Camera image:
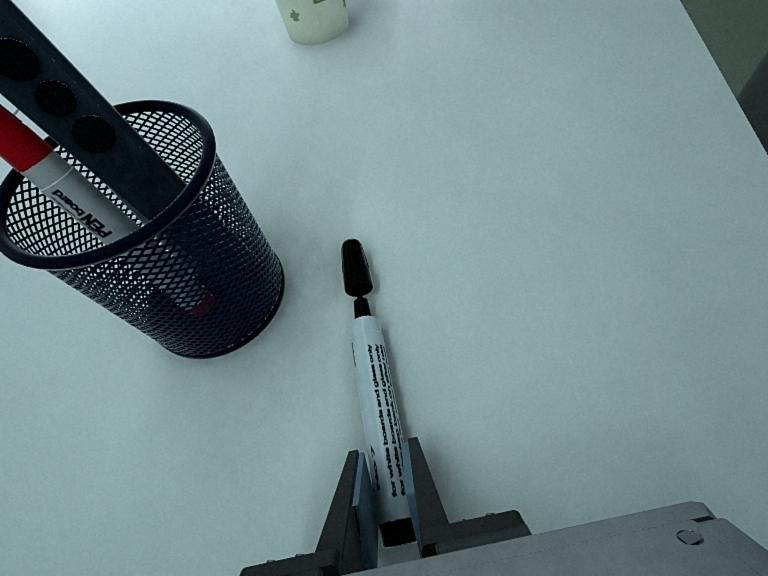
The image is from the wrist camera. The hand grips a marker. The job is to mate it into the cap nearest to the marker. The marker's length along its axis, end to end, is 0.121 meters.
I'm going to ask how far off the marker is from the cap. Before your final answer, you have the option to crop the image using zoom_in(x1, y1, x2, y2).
zoom_in(310, 260, 410, 360)
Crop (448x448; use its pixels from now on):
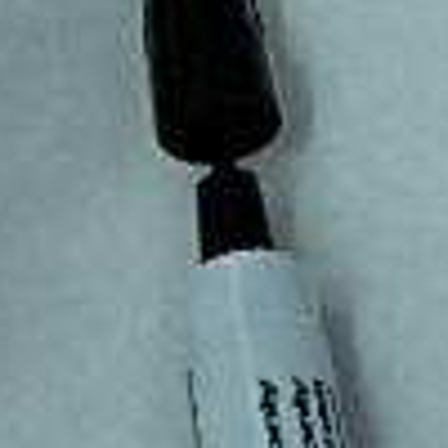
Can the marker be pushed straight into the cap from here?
Yes. It's lined up and straight, so guide it straight in.
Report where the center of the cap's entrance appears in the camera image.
(220, 131)
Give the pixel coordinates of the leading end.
(220, 145)
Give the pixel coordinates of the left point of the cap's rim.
(166, 141)
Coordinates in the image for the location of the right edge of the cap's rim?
(274, 122)
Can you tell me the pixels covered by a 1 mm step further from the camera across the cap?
4.3
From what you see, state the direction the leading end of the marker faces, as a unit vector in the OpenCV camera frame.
[-0.17, -0.82, 0.55]
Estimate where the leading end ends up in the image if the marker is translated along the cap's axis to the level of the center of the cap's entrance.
(218, 139)
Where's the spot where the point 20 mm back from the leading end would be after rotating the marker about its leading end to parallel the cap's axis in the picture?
(245, 286)
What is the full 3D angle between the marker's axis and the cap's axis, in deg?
2
